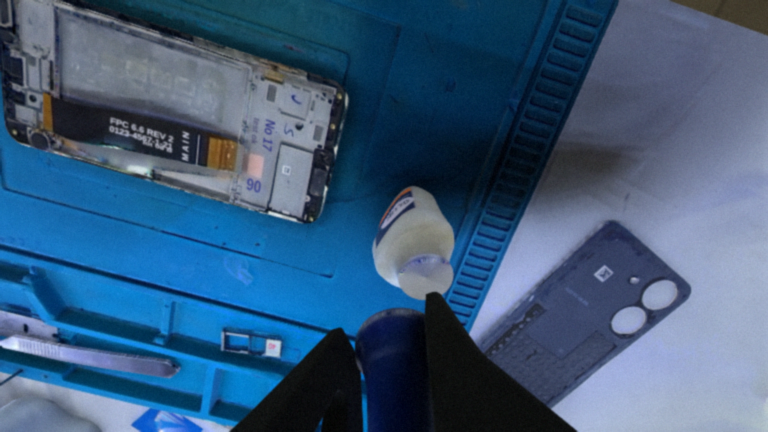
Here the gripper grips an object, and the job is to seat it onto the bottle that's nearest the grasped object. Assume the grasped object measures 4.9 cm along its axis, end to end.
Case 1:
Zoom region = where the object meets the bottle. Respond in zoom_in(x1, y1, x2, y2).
zoom_in(240, 152, 520, 432)
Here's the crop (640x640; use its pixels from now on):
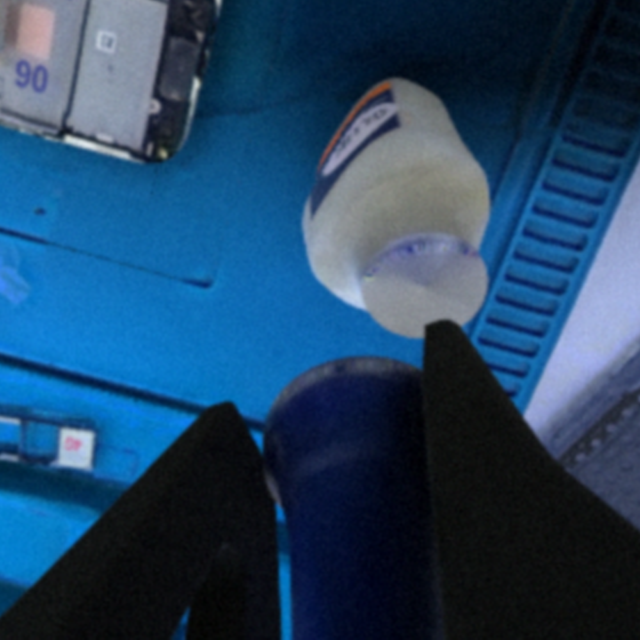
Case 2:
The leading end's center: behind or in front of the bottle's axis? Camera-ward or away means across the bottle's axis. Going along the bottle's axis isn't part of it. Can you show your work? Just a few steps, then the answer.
Leading end at (361, 431), bottle at (424, 288)
Gap along the axis ≈ 20.3 mm
Pushed straight on, it lands at (358, 335)
Its miss has a component of 40.9 px away from the viewer
Scale that way ≈ 6.21 px/mm
Offset = 40.9 / 6.21 = 6.6 mm
Answer: behind
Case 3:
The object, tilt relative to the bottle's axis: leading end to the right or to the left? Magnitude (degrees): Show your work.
Leading end at (361, 431)
20 mm back along its center line: (368, 579)
If it were straight, that would be at (365, 580)
The difference has a component of 3.1 px to the right
At about 11.01 px/mm, that's 3.1 / 11.01 = 0.3 mm
Its rear end leans asin(0.3 / 20) = 1° that way, so its leading end points to the left
Answer: left, 1°
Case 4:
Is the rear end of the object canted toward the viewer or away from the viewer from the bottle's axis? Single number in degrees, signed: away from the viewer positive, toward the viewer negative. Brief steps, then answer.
If it were straight, the object would be seen about 39° from end-on
It's seen about 39° from end-on
Its rear end leans 39 - 39 = 0°
Answer: 0
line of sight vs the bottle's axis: 29°
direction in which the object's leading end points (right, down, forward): [0.01, -0.29, 0.96]
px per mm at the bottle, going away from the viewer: 6.3
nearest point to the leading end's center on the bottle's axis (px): (443, 374)
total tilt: 1°
